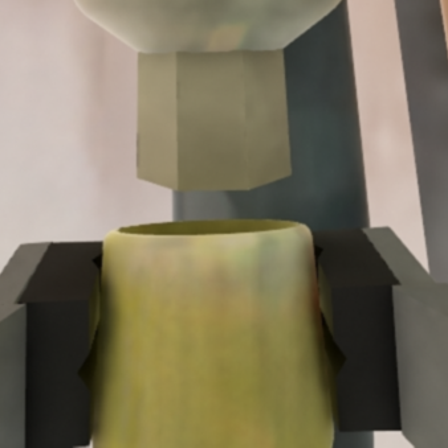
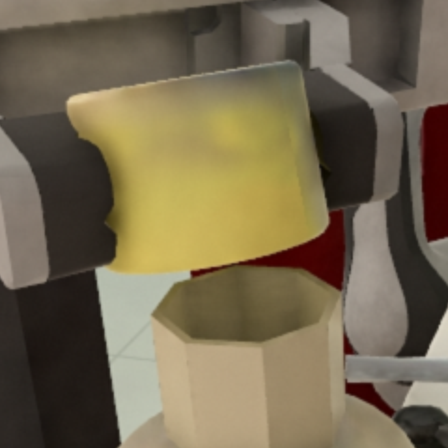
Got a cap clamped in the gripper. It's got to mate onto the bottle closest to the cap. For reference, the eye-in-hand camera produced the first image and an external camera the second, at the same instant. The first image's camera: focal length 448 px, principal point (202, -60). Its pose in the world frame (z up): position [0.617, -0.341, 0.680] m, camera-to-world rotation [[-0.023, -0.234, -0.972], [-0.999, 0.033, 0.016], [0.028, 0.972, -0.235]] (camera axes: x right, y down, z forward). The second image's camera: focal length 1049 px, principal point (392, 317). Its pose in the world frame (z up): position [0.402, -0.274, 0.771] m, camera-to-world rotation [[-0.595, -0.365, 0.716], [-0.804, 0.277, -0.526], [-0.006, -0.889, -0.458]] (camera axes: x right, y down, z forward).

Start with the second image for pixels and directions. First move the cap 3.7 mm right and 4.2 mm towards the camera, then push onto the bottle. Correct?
Not yet. Tilt the cap's rear end 6° right and 14° towards the camera, pivoting on its leading end. Then make that move, and guide it straight on.
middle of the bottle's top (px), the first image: (214, 168)
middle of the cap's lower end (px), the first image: (207, 226)
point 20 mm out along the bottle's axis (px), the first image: (218, 295)
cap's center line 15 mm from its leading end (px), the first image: (210, 343)
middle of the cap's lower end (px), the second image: (218, 247)
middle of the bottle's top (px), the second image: (248, 303)
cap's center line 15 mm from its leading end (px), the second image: (198, 147)
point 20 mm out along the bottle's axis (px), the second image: (238, 175)
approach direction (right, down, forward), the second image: [0.01, 0.89, 0.46]
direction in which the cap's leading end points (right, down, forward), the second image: [0.15, 0.96, 0.25]
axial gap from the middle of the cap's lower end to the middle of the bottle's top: 7.5 mm
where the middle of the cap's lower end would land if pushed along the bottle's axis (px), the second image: (222, 292)
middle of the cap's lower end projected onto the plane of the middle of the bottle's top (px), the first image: (206, 176)
